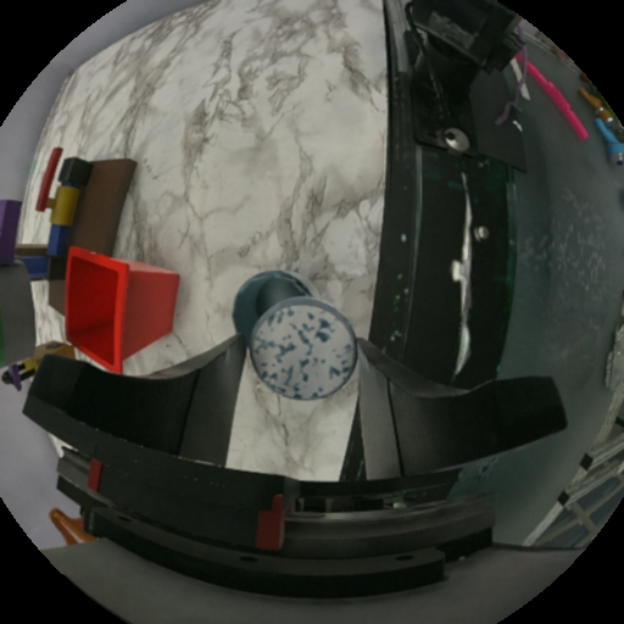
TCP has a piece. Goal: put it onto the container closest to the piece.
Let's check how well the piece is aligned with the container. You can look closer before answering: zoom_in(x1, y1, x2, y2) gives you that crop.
zoom_in(190, 160, 480, 450)
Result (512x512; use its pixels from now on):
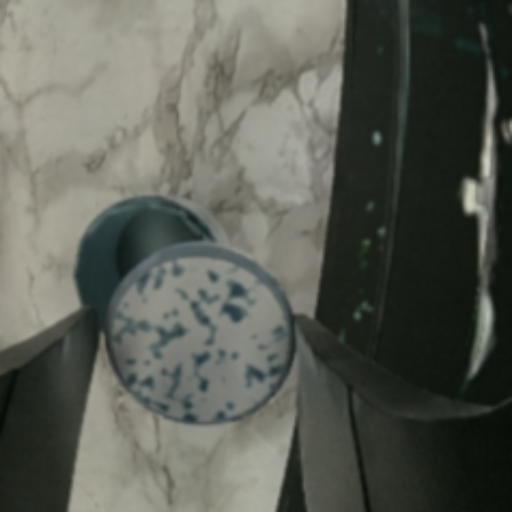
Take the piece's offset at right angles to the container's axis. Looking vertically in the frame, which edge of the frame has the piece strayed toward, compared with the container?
The bottom edge
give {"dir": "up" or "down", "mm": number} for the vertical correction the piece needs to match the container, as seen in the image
{"dir": "up", "mm": 16.8}
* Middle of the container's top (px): (142, 278)
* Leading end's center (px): (201, 333)
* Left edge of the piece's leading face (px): (110, 332)
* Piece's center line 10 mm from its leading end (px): (199, 343)
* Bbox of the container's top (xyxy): [72, 201, 218, 350]
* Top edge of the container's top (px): (140, 201)
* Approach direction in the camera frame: [0.09, -0.15, 0.98]
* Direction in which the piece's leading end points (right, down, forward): [0.03, -0.19, 0.98]
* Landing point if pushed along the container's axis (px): (205, 322)
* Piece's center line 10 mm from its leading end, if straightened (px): (197, 342)
